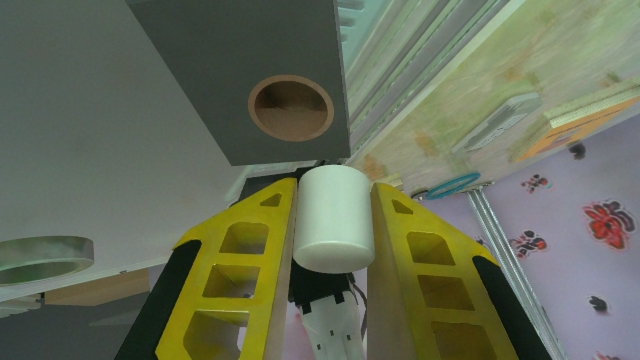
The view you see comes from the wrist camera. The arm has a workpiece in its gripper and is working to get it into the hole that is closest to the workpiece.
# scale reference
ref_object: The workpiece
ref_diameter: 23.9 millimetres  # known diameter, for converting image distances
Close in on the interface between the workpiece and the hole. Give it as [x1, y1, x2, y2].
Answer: [180, 80, 430, 330]
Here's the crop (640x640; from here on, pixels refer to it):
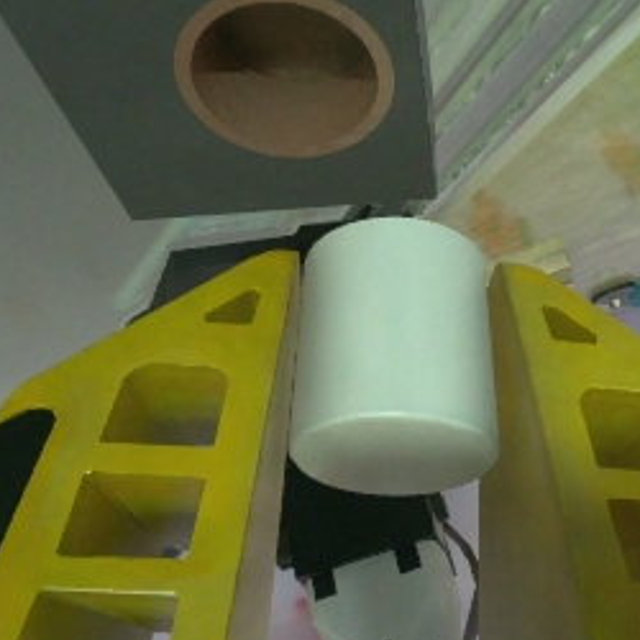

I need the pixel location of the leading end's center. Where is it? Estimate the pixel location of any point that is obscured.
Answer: x=393, y=273

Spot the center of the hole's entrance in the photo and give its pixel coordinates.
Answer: x=284, y=82

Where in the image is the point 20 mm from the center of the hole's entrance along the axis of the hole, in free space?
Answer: x=270, y=183

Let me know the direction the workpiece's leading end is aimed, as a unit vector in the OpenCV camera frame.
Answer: [0.03, -0.81, 0.59]

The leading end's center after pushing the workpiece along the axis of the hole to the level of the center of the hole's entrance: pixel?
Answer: x=395, y=119

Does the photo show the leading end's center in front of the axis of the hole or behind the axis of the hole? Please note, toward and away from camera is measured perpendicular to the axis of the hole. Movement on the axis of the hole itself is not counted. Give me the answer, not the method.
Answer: behind

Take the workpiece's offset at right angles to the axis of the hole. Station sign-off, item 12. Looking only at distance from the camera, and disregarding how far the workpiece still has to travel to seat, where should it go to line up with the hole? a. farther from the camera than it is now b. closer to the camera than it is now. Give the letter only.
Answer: b

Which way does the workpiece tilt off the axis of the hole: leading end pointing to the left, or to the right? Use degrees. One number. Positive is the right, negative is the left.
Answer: -1

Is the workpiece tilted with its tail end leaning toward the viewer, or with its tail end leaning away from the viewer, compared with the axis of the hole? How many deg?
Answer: 1° toward
